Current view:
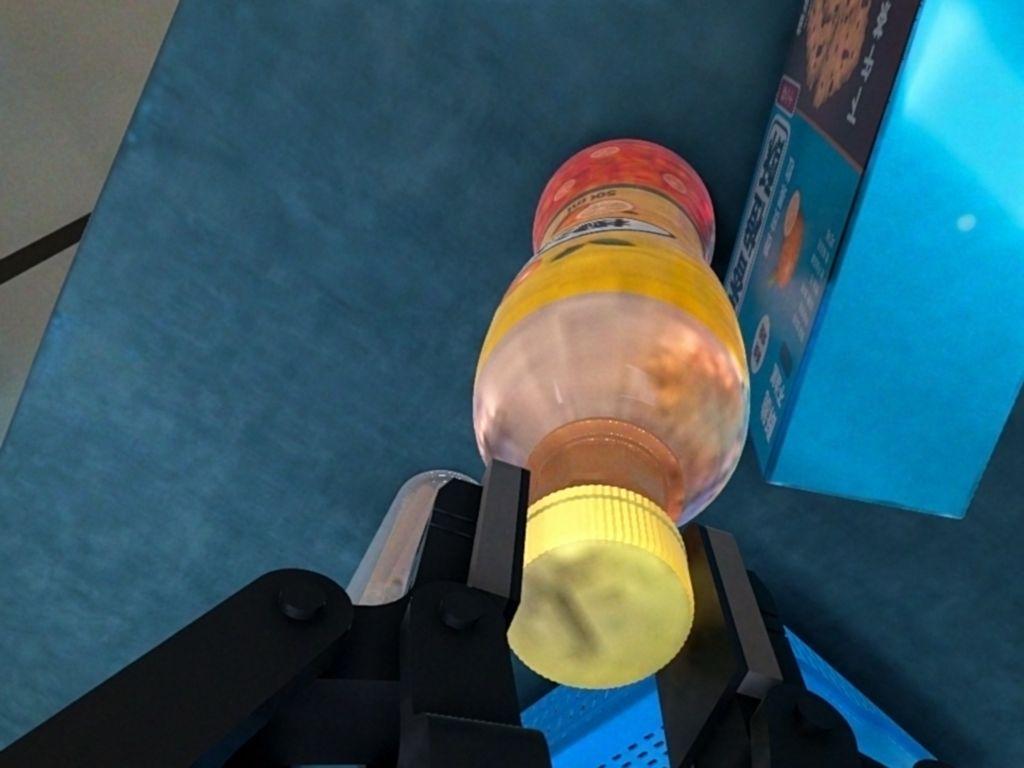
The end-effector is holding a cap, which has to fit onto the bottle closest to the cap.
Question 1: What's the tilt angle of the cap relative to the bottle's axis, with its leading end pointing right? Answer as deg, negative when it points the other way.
-4.8
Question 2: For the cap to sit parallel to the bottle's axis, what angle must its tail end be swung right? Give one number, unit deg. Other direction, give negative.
-4.8
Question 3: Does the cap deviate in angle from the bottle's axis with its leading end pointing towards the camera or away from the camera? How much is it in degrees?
away, 1.4 degrees
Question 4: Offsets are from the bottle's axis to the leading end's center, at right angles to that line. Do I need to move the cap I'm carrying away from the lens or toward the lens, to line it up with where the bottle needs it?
I need to move it away from the lens.
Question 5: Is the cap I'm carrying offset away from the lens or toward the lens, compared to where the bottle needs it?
It's offset toward the lens.
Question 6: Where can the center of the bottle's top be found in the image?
(599, 528)
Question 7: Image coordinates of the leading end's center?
(592, 563)
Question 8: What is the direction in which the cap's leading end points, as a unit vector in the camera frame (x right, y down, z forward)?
[0.03, -0.41, 0.91]
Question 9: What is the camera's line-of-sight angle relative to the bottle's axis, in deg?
35.1 degrees
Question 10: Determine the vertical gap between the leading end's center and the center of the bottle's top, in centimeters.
1.51 cm
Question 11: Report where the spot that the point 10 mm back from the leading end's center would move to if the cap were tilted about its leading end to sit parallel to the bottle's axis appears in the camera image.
(590, 603)
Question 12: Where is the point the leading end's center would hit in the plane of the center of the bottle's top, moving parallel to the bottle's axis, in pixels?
(595, 511)
